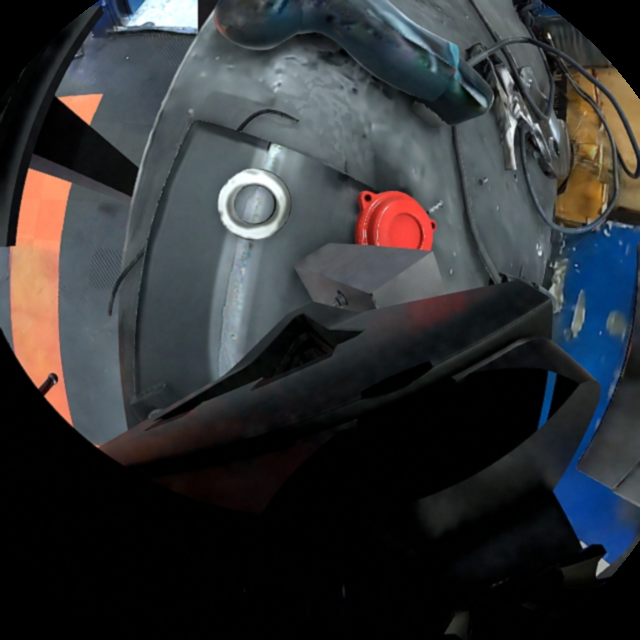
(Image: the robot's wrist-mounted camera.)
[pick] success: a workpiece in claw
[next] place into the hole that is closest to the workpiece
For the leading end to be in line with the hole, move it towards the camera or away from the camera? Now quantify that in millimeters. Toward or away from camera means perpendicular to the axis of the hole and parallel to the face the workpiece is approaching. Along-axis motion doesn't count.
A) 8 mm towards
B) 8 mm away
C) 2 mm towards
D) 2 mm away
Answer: B
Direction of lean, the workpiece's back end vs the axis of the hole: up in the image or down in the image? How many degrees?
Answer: 0°
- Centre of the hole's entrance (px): (342, 297)
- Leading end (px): (343, 298)
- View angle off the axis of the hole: 75°
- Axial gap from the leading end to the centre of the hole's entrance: 2 mm
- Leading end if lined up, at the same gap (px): (339, 300)
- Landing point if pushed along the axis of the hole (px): (347, 295)
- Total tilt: 1°
